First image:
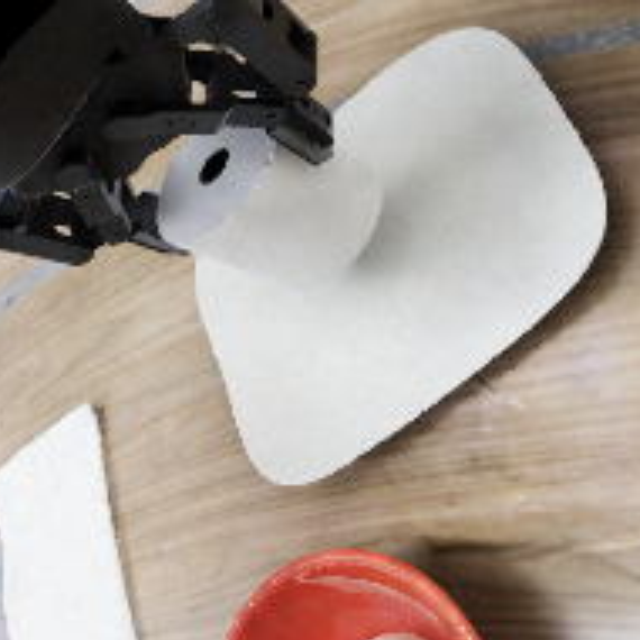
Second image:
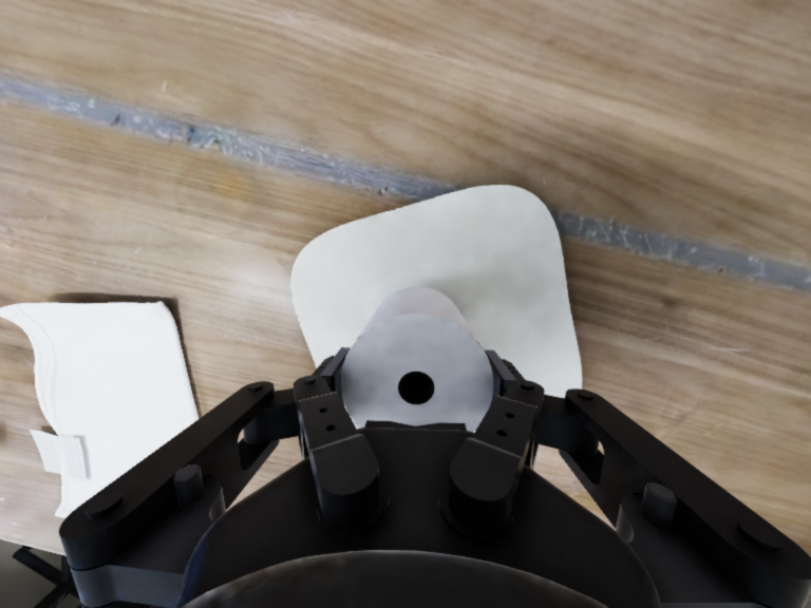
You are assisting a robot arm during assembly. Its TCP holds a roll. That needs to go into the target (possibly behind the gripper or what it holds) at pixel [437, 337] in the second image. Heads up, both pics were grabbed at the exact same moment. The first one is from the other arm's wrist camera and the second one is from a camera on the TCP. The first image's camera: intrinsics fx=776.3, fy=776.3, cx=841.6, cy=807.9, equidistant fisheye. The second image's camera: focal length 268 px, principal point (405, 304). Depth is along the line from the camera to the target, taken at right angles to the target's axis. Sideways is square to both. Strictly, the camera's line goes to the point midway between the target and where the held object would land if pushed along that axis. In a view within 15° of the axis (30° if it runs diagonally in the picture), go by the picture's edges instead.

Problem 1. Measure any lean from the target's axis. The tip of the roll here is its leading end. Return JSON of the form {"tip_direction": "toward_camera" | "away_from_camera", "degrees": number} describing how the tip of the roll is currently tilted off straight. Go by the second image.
{"tip_direction": "toward_camera", "degrees": 2}

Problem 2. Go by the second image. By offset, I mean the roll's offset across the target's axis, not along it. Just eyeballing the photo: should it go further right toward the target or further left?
It should go further right.

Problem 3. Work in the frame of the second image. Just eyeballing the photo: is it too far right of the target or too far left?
It's too far left.

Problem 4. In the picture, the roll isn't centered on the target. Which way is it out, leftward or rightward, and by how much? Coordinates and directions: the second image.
Leftward, 15.4 mm

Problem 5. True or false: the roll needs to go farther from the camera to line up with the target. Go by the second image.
True

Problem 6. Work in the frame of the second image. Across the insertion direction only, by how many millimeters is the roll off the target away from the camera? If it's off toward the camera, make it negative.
-11.8 mm
